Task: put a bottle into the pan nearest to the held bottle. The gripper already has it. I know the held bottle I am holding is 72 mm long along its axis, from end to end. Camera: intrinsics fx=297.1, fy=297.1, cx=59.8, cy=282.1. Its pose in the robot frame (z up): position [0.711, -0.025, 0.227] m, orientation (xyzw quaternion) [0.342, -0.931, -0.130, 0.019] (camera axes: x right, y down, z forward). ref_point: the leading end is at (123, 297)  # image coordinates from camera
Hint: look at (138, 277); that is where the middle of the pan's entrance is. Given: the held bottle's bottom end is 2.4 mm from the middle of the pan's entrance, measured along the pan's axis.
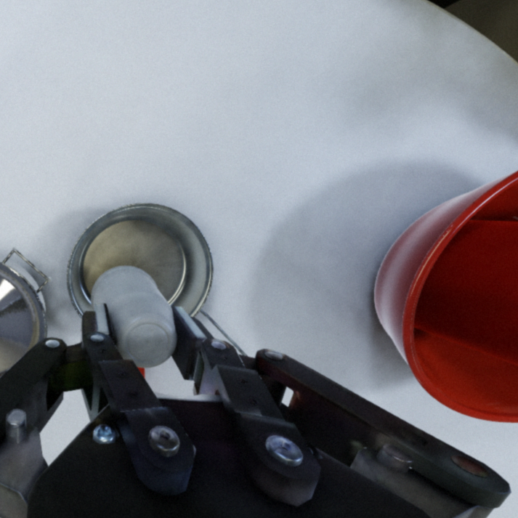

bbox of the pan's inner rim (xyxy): [70, 207, 209, 340]
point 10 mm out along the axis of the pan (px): (141, 281)
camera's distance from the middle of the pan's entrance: 21.1 cm
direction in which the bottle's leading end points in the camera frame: [0.06, -0.24, 0.97]
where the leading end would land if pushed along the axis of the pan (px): (123, 296)
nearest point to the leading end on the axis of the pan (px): (139, 278)
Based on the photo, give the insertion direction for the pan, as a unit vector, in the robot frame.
[0.00, 0.00, -1.00]
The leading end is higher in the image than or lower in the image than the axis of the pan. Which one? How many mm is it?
13.8 mm lower
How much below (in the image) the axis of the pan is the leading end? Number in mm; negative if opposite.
13.8
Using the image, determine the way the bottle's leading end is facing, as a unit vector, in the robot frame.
[-0.01, 0.01, -1.00]
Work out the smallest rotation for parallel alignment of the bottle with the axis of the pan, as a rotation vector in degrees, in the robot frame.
[-1, -1, 0]
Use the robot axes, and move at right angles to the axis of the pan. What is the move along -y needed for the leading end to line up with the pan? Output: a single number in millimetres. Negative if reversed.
16.9
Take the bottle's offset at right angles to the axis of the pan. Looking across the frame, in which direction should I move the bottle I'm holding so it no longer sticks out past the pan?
To the right.
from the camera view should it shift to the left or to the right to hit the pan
to the right
